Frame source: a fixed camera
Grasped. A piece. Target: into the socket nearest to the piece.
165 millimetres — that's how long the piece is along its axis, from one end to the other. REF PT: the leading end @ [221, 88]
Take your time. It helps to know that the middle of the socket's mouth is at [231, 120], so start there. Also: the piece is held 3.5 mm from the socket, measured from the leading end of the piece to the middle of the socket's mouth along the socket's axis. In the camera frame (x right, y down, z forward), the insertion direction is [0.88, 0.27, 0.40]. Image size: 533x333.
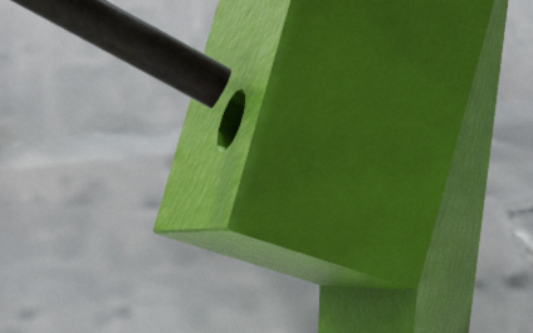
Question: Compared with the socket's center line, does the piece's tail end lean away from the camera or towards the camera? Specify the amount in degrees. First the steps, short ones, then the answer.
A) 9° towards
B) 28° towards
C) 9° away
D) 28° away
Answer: If it were straight, the piece would be seen about 74° from end-on
It's seen about 83° from end-on
Its tail end leans 83 - 74 = 9° away from the camera, so its leading end points towards the camera
Answer: C
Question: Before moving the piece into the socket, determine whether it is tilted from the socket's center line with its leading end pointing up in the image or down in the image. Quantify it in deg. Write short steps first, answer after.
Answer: Leading end at [221, 88]
20 mm back along its center line: [103, 24]
If it were straight, that would be at [97, 44]
The difference has a component of 20.8 px up in the image
At about 6.78 px/mm, that's 20.8 / 6.78 = 3.1 mm
Its tail end leans asin(3.1 / 20) = 9° that way, so its leading end points down in the image
Answer: 9° down
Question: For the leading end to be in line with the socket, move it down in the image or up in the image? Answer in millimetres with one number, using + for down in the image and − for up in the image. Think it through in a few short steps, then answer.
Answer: Leading end at [221, 88], socket at [231, 120]
Gap along the axis ≈ 3.5 mm
Pushed straight in, it lands at [241, 96]
Its miss has a component of 26.6 px up in the image
Scale that way ≈ 6.51 px/mm
Offset = 26.6 / 6.51 = 4.1 mm
Answer: 4.1
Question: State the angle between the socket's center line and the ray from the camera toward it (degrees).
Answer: 73
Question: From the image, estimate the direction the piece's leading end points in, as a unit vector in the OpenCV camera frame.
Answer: [0.86, 0.44, 0.26]
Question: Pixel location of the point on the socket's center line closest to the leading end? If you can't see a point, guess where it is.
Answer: [210, 113]
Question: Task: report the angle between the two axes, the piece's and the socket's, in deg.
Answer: 13
